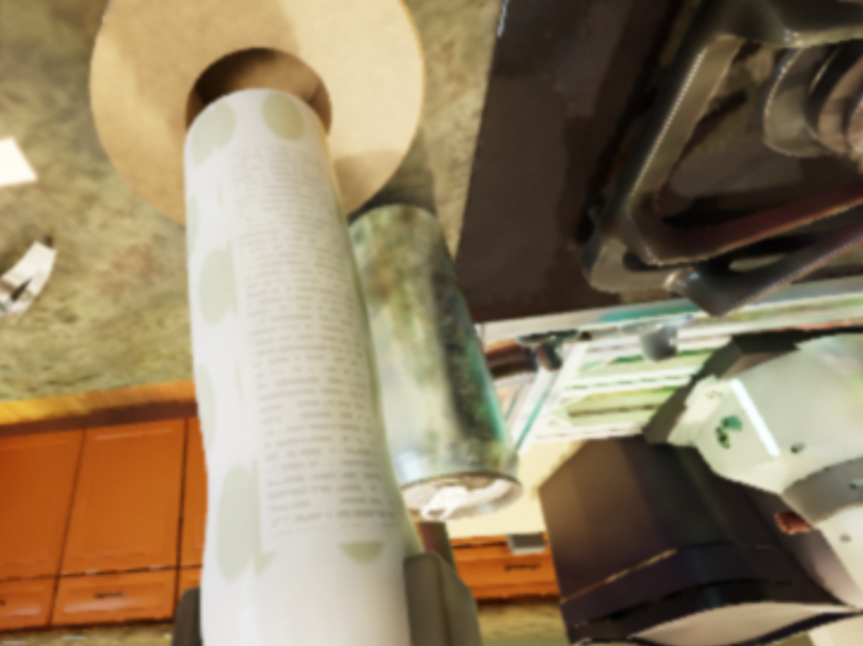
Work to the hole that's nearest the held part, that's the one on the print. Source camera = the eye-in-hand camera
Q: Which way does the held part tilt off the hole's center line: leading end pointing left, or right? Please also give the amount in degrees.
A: left, 3°

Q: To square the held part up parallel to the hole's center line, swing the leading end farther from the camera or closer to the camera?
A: farther

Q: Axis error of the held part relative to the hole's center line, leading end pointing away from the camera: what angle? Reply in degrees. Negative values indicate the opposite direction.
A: -5

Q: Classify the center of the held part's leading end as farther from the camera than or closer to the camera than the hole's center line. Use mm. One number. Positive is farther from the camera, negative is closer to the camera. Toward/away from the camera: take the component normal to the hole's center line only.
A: 7.8

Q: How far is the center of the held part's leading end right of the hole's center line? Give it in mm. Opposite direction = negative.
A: -1.6
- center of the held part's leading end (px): (255, 149)
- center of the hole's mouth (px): (258, 122)
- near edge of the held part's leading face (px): (252, 86)
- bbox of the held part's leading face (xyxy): [185, 86, 324, 200]
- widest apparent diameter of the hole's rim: 147 px
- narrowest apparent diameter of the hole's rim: 134 px
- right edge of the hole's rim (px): (331, 119)
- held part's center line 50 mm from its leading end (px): (268, 253)
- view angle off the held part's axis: 40°
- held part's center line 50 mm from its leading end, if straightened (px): (259, 244)
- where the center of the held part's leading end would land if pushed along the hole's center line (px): (255, 141)
